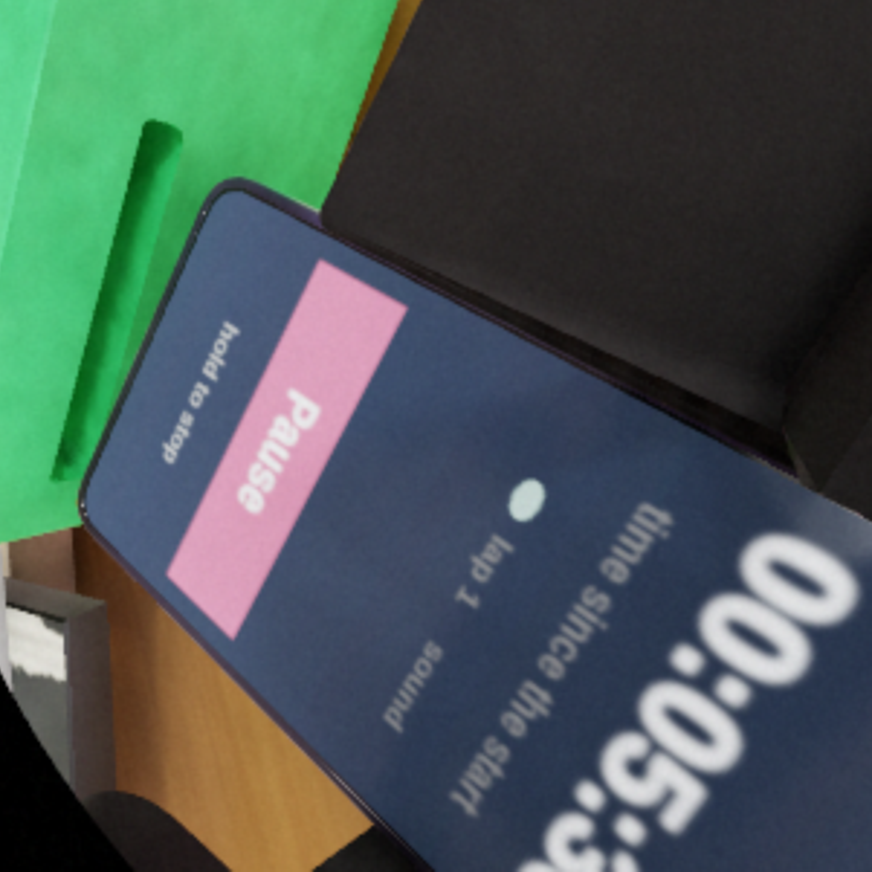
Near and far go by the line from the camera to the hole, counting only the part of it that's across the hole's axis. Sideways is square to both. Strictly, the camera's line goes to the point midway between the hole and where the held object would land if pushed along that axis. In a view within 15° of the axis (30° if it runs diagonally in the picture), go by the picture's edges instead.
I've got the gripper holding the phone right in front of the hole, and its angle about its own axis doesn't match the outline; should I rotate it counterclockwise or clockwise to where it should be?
Rotate it 7.6° counterclockwise.
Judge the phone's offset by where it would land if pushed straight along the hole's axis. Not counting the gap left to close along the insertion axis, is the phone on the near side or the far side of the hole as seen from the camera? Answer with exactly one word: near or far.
far
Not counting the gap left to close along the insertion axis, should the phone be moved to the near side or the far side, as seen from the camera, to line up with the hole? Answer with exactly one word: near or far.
near
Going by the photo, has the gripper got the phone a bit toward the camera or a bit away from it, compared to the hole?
A bit away from the camera, 5.4 mm.
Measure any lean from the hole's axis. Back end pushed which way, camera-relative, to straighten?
Toward the camera.
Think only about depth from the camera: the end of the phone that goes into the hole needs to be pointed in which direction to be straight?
Away from the camera
